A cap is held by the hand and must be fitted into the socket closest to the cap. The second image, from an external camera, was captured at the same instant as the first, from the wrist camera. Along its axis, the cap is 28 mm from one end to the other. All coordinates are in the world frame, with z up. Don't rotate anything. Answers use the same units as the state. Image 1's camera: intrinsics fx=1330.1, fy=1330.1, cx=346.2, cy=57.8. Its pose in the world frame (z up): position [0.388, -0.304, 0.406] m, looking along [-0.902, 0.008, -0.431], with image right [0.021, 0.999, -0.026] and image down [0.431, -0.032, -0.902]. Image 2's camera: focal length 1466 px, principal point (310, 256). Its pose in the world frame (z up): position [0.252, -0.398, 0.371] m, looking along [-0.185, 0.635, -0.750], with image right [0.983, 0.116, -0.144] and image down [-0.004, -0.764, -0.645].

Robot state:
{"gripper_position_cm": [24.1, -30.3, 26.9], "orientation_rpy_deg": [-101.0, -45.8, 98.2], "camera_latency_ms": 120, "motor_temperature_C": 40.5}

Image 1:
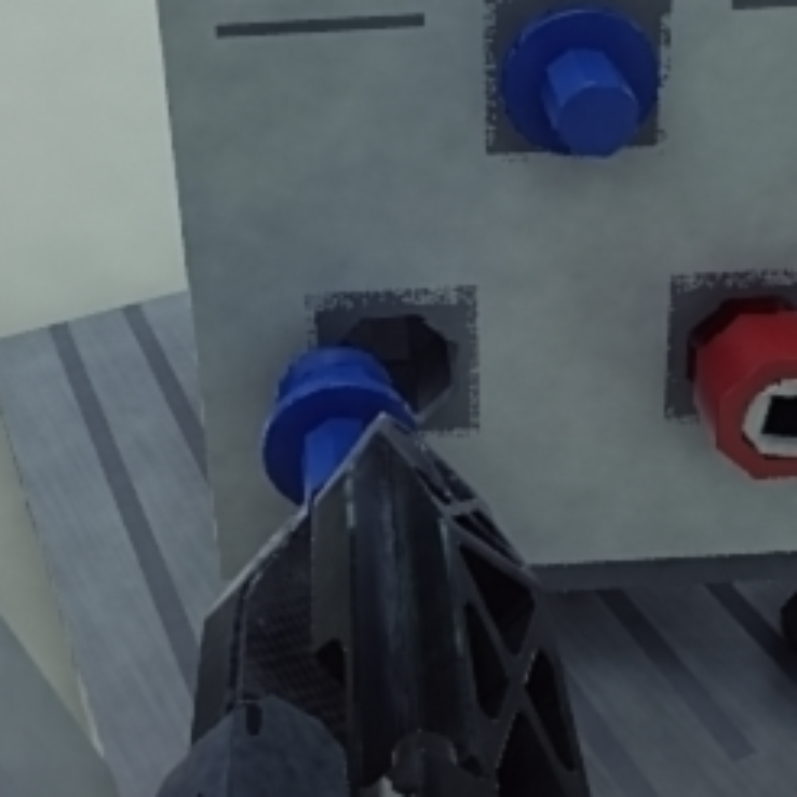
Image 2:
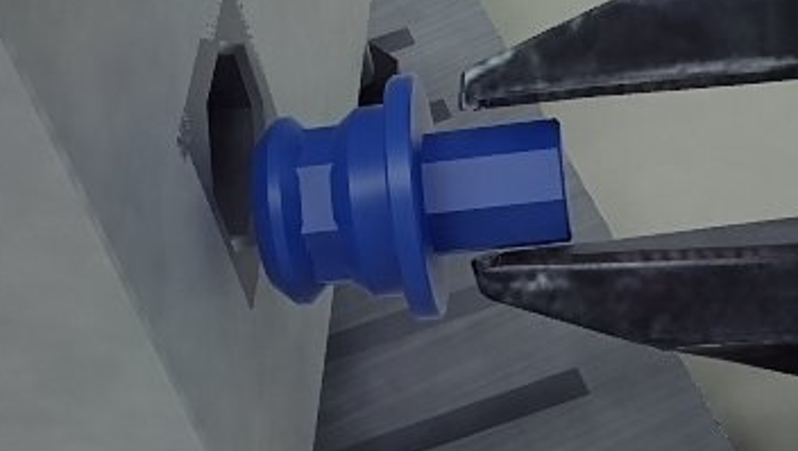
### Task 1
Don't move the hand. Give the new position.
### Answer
[24.1, -30.3, 26.9]
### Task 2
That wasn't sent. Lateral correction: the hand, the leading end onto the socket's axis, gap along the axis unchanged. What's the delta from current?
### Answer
[0.0, 1.0, 0.0]
